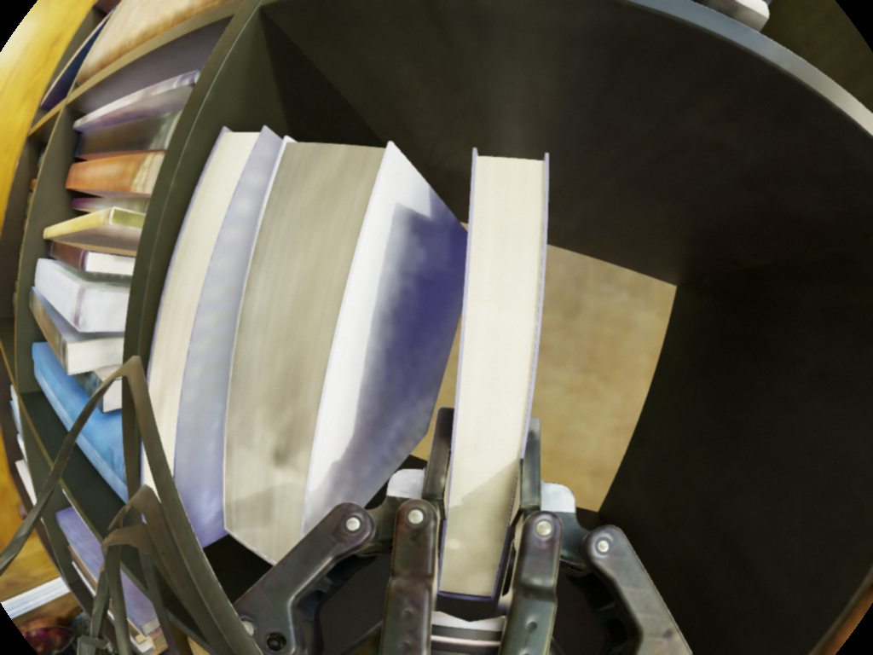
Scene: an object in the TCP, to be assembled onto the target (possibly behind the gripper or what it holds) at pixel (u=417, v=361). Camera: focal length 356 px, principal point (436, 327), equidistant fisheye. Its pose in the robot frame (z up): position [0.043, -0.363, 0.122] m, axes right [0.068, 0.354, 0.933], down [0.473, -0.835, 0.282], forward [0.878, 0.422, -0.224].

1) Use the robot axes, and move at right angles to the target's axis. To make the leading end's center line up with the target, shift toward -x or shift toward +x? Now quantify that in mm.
12.3 mm +x

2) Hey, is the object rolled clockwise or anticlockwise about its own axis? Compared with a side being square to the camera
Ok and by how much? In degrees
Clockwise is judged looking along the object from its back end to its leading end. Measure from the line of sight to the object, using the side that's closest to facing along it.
10.2° anticlockwise

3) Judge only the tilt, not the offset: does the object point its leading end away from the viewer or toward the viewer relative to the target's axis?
toward

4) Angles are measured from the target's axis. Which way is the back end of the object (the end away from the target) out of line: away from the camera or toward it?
Away from the camera

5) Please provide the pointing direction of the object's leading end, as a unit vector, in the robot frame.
[0.04, -0.21, -0.98]

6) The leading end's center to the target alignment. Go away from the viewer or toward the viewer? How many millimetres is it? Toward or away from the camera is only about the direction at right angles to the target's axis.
Unclear from this view: probably between 3.0 mm toward and 8.0 mm away. I'd look again from closer, or from another side.

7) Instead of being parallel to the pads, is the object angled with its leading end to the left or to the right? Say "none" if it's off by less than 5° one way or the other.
left

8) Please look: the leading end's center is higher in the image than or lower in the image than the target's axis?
higher

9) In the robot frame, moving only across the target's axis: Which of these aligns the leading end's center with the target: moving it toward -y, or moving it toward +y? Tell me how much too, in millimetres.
16.1 mm -y

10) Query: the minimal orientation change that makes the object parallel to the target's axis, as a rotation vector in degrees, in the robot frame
[12, 2, 0]

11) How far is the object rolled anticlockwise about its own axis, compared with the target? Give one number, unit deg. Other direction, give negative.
+2.5

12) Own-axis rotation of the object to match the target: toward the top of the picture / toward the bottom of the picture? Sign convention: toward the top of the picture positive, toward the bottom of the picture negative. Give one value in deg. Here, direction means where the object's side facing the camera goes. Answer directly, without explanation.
+2.5

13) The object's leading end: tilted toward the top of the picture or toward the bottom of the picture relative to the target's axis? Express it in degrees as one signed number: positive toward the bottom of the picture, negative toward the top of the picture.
+11.9

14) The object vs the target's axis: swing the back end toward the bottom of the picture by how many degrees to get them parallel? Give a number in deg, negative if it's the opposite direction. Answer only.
+11.9

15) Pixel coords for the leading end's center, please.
(476, 349)

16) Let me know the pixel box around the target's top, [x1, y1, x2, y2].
[298, 138, 479, 579]

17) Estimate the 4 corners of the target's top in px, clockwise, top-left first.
(389, 138), (479, 246), (427, 433), (298, 579)

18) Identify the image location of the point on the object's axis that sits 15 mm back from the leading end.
(500, 351)

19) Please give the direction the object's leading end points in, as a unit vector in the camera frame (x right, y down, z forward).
[-0.98, -0.09, 0.16]

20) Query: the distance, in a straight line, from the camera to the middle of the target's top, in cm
23.9 cm

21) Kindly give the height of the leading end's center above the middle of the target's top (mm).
36.3

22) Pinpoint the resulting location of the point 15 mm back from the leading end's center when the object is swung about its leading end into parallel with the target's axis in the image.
(499, 356)

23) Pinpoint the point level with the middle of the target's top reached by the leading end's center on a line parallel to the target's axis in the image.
(424, 333)

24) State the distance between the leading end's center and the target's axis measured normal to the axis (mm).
20.3
